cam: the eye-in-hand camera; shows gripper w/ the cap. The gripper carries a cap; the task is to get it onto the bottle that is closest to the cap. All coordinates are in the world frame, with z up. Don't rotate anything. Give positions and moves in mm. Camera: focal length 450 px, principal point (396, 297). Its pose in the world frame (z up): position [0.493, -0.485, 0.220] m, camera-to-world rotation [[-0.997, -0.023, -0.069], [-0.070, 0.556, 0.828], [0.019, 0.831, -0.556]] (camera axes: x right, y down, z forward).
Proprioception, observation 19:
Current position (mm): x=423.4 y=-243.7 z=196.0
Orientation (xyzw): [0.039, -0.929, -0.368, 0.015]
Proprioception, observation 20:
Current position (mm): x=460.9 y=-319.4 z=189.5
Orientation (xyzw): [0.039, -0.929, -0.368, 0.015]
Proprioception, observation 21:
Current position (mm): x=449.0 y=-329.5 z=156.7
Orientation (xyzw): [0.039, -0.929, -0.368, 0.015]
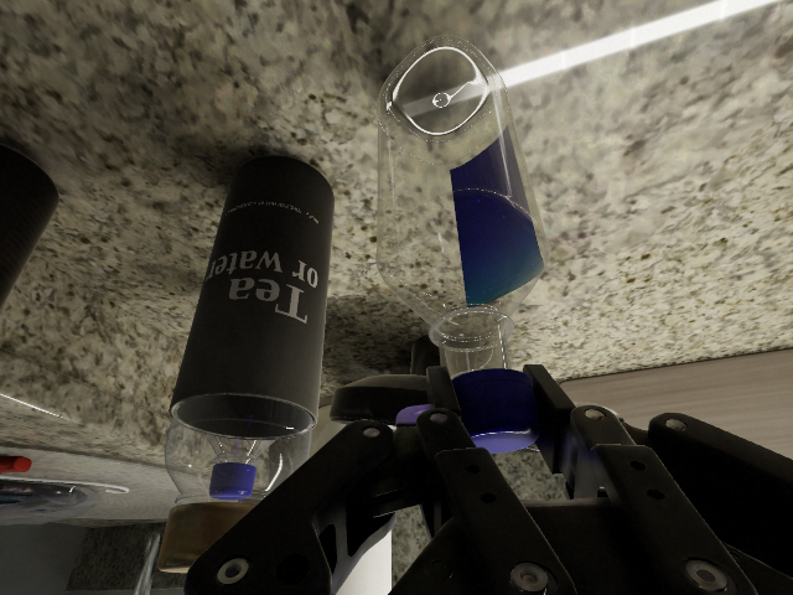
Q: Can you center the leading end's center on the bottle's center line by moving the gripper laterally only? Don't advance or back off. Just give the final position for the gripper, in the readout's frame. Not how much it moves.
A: x=452.0 y=-327.0 z=156.7
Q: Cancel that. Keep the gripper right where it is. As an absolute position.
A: x=449.0 y=-329.5 z=156.7
